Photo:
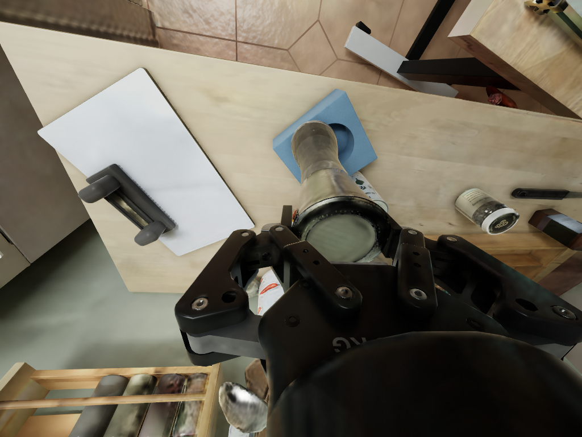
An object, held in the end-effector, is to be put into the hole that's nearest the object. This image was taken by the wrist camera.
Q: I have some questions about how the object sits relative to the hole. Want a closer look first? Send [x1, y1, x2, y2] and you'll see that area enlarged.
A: [240, 50, 430, 240]
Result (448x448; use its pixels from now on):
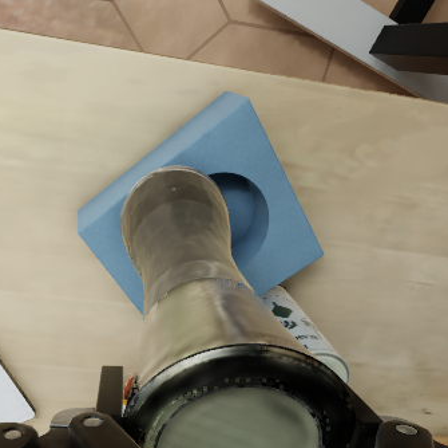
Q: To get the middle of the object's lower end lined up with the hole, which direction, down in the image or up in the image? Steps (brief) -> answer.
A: Leading end at (173, 224), hole at (218, 228)
Gap along the axis ≈ 15.7 mm
Pushed straight in, it lands at (169, 216)
Its miss has a component of 12.5 px up in the image
Scale that way ≈ 1.67 px/mm
Offset = 12.5 / 1.67 = 7.5 mm
So: Down
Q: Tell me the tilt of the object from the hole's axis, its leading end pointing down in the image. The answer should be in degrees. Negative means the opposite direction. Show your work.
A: Leading end at (173, 224)
50 mm back along its center line: (181, 256)
If it were straight, that would be at (189, 254)
The difference has a component of 2.3 px down in the image
At about 1.97 px/mm, that's 2.3 / 1.97 = 1.2 mm
Its rear end leans asin(1.2 / 50) = 1° that way, so its leading end points up in the image
So: -1
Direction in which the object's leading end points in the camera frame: [0.01, -0.60, 0.80]
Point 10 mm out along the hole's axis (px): (221, 233)
